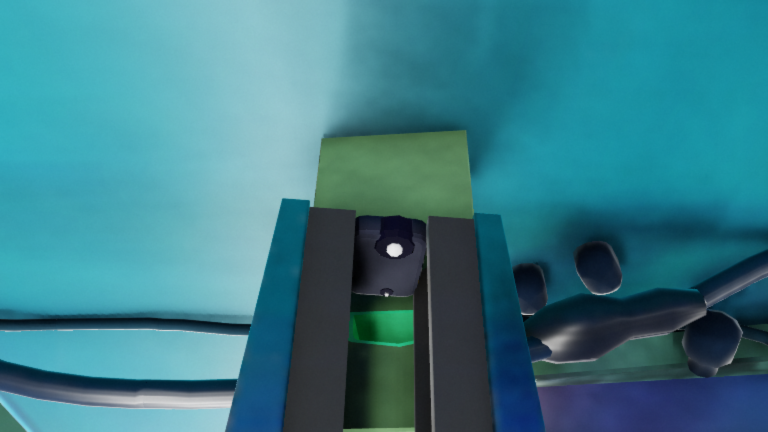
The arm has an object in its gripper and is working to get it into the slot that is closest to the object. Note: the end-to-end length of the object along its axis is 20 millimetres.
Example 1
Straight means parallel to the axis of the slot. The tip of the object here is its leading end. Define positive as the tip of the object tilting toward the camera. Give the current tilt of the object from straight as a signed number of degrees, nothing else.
-3
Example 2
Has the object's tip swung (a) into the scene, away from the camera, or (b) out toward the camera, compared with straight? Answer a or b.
a
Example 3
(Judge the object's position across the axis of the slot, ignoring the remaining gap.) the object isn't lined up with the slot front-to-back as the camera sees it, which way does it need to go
forward, toward the camera
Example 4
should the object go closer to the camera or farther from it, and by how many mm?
closer to the camera, 5.4 mm
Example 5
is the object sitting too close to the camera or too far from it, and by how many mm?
too far from the camera, 5.4 mm
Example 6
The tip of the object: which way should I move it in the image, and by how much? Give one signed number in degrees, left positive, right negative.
-11°
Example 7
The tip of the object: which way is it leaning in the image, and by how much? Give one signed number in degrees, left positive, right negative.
11°
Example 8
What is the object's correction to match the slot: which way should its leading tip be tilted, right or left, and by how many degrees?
Right, 11 degrees
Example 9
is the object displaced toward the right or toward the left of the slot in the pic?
toward the left
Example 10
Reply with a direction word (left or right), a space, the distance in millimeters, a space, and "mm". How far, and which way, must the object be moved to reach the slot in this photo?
right 1.0 mm
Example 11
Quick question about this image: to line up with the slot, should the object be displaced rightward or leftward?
It should be displaced rightward.
